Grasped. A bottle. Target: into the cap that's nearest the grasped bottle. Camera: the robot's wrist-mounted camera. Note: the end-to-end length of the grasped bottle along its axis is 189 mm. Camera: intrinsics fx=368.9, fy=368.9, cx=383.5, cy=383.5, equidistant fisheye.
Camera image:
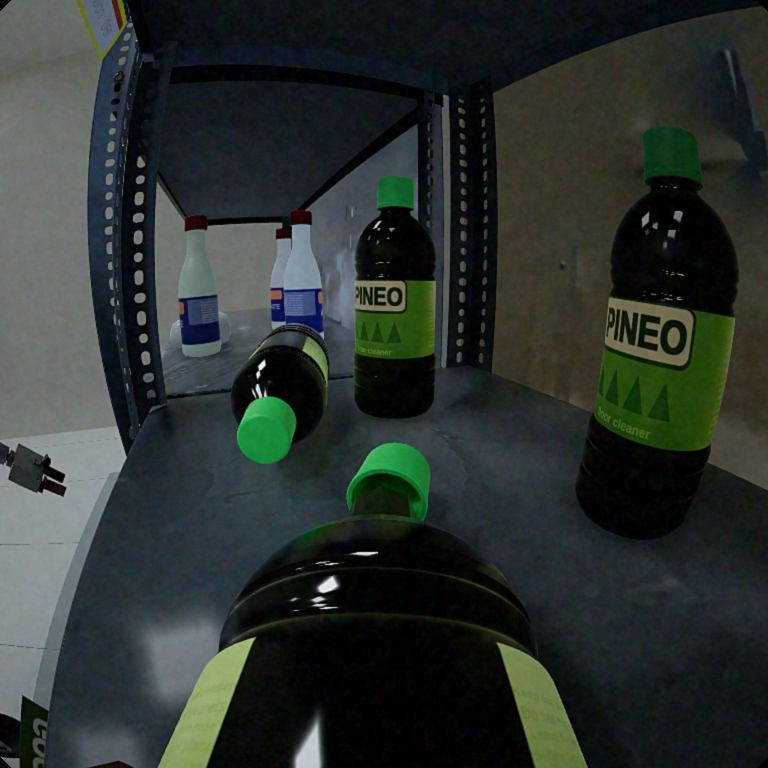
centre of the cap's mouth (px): [385, 504]
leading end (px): [382, 516]
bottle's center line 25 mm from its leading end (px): [380, 560]
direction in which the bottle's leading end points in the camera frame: [0.01, -0.20, 0.98]
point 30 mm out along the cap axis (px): [366, 557]
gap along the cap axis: 6.2 mm
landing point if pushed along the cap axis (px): [385, 507]
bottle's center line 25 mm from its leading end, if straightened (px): [365, 563]

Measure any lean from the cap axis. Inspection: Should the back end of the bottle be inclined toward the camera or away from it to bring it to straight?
The back end should be inclined 7° away from the camera.

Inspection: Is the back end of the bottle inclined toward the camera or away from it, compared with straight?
The back end is inclined 7° toward the camera.

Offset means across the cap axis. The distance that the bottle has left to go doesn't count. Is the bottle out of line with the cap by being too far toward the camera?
No

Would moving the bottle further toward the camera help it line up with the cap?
Yes

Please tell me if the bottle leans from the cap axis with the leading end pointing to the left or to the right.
left

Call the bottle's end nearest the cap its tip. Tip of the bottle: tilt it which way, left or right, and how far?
9° to the right
